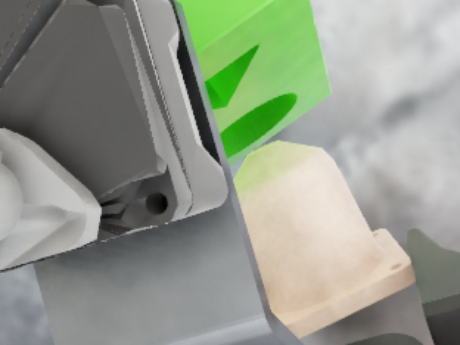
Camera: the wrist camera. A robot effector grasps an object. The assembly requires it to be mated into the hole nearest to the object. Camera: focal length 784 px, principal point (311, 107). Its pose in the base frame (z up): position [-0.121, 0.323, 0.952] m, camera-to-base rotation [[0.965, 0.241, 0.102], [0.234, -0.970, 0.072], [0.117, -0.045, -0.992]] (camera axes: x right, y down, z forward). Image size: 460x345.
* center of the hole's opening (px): (248, 130)
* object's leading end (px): (262, 148)
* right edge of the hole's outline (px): (297, 95)
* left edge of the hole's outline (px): (198, 165)
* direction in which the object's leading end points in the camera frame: [-0.42, -0.90, -0.08]
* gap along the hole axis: 8.2 mm
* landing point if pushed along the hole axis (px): (244, 123)
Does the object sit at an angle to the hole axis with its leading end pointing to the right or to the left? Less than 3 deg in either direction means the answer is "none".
right
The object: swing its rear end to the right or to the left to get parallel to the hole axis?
right
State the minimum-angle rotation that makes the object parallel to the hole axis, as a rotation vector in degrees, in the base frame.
[-14, -12, 9]
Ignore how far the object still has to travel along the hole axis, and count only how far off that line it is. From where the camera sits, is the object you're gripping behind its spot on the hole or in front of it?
In front
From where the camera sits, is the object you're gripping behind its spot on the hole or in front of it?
In front
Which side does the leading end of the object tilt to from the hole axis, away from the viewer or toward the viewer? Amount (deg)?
toward, 18 deg
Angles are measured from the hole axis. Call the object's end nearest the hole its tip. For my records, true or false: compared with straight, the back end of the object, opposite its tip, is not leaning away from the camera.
False
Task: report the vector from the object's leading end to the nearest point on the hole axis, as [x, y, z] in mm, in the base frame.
[1.5, -1.5, -8.7]
